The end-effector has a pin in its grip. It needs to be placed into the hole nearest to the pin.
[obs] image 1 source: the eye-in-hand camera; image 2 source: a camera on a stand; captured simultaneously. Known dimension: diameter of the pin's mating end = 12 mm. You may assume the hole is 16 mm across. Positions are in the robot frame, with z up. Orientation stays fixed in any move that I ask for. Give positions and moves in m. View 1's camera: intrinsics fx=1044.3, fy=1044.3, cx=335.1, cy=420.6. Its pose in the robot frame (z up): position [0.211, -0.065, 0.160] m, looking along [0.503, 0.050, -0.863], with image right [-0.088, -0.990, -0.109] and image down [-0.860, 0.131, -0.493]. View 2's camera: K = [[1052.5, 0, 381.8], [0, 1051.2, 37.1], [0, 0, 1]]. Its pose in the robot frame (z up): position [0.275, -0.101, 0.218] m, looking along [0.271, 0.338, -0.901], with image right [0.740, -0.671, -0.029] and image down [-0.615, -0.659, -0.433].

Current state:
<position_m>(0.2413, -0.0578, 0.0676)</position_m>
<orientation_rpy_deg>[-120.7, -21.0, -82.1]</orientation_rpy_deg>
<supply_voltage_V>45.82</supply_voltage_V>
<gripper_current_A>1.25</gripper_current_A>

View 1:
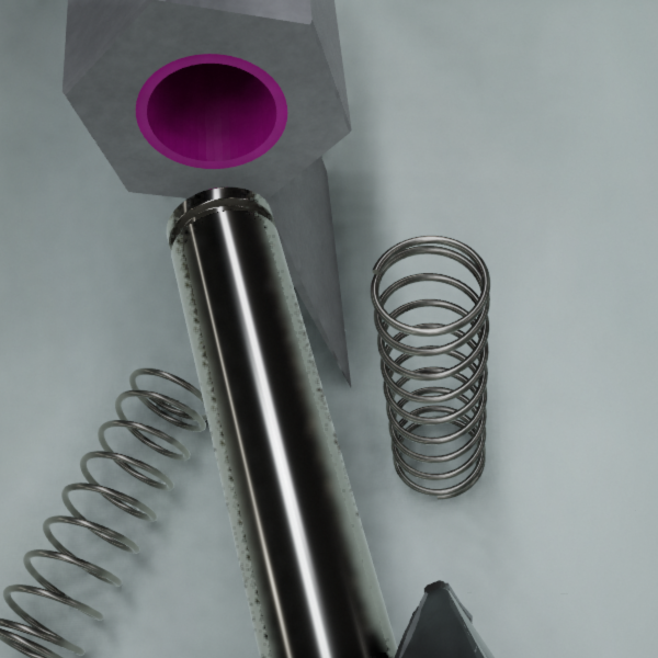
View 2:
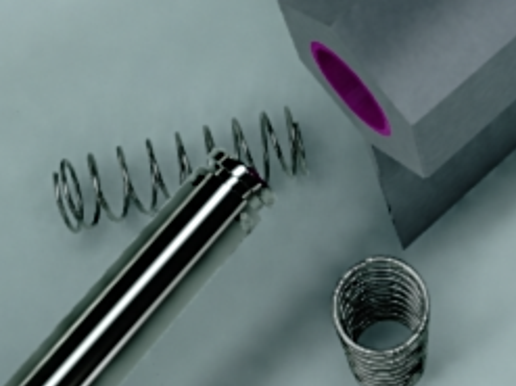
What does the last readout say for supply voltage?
45.82 V
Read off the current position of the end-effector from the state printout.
(0.2413, -0.0578, 0.0676)
